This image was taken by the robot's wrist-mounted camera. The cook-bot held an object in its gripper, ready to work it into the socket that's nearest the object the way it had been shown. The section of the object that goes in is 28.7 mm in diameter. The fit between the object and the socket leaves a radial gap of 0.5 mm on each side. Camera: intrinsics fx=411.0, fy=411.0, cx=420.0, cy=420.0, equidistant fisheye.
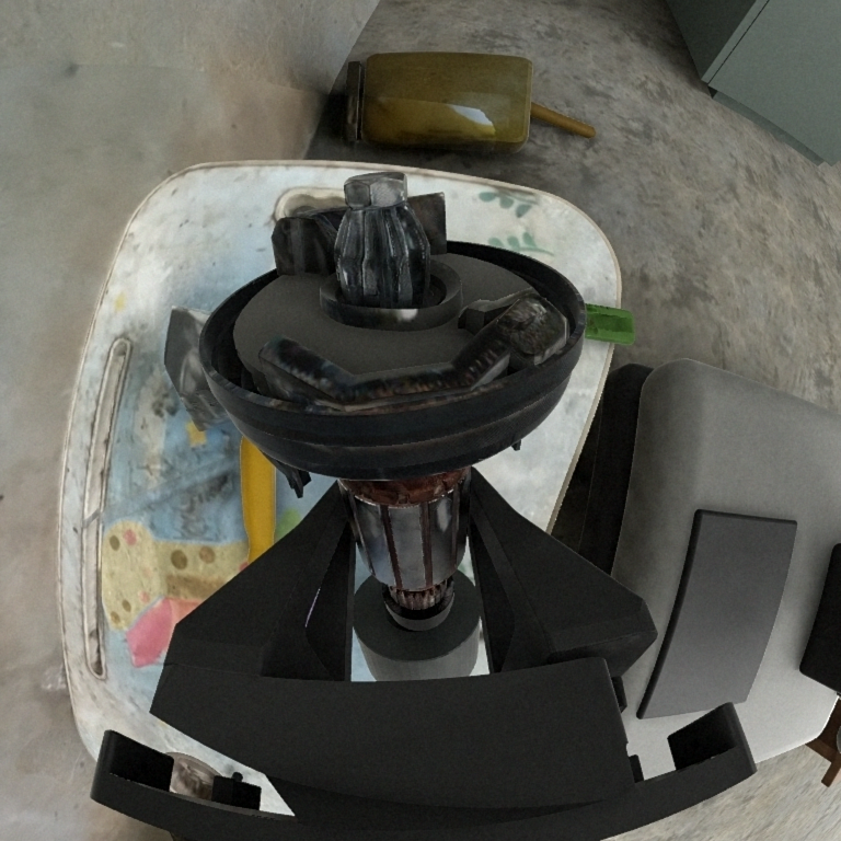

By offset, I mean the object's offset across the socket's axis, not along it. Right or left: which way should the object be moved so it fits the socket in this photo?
left
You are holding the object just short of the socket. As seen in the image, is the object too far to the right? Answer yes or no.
Yes
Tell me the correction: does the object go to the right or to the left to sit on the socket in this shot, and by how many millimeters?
To the left, 2 millimeters
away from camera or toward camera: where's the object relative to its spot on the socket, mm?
toward camera, 8 mm
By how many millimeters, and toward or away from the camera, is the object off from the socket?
8 mm toward the camera.
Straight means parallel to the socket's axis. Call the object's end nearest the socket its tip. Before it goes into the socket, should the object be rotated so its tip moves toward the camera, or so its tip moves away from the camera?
It should be rotated so its tip moves toward the camera.
